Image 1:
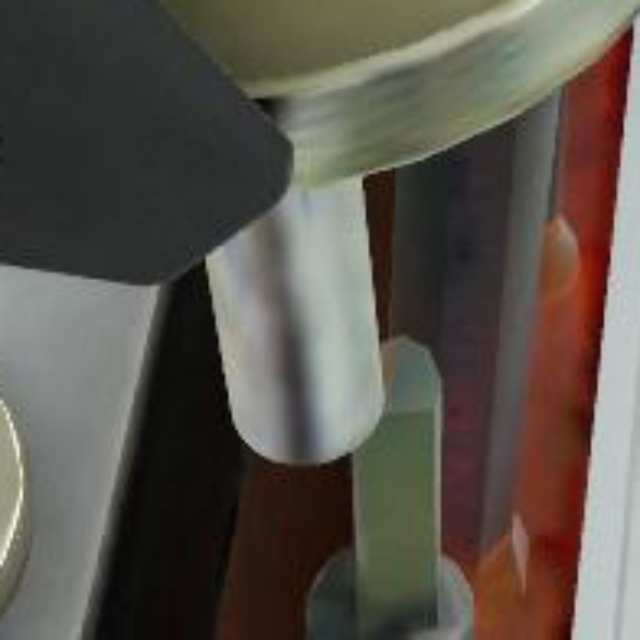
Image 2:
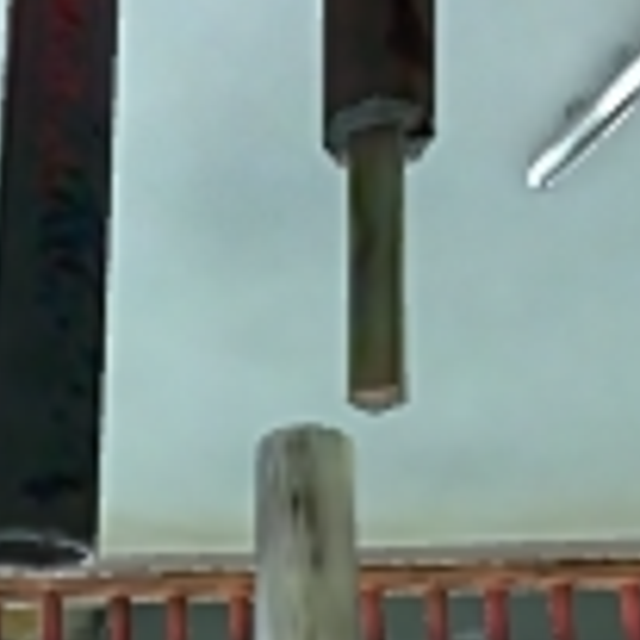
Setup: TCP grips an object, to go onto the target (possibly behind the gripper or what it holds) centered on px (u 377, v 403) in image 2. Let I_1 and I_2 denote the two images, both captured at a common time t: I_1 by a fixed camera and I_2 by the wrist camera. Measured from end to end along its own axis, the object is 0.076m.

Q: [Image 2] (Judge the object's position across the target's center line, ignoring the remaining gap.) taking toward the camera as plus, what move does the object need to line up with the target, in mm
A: -6.0 mm
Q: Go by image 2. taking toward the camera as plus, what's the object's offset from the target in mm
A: +6.0 mm
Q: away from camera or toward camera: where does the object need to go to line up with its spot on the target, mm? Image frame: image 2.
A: away from camera, 6.0 mm
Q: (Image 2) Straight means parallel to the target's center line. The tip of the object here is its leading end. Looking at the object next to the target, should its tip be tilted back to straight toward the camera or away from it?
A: Its tip should be tilted back toward the camera.
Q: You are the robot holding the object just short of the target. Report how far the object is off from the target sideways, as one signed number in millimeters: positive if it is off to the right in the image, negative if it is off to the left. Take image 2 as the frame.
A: -9.4 mm
